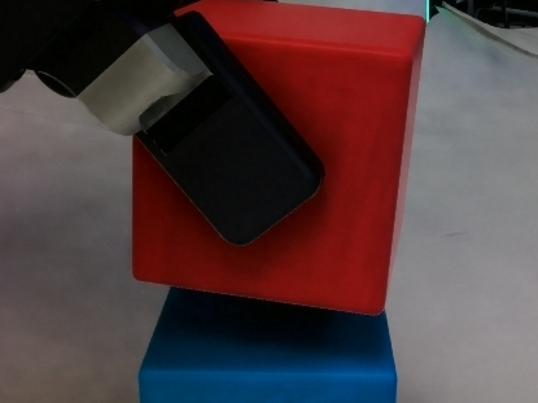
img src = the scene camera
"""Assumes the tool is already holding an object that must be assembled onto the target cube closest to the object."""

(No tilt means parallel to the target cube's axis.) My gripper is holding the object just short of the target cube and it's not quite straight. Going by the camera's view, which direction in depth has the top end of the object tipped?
Toward the camera
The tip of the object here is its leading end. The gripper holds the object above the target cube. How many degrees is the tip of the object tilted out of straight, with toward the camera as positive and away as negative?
-2°
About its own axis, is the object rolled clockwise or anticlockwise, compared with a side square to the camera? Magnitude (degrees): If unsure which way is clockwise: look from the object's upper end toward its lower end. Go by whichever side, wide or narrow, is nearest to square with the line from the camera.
10° clockwise
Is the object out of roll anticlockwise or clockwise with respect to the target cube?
clockwise
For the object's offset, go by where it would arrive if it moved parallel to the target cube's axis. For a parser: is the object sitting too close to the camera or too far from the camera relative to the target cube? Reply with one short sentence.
It is too far from the camera.
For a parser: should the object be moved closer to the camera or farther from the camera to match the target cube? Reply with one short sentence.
It should be moved closer to the camera.
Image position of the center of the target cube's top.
[272, 316]
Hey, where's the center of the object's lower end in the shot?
[279, 252]
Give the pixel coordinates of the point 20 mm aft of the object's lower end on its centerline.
[285, 163]
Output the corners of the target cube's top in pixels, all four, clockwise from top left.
[174, 270], [380, 273], [398, 375], [134, 371]
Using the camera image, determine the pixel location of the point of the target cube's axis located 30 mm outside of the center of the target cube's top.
[271, 184]
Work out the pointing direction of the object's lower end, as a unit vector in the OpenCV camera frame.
[-0.07, 0.94, 0.35]
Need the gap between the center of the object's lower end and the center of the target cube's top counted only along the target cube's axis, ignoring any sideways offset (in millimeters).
13.8
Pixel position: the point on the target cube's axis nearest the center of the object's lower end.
[272, 257]
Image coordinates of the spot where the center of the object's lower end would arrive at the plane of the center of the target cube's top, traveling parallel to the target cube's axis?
[279, 310]
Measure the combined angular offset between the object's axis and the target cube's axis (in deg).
4
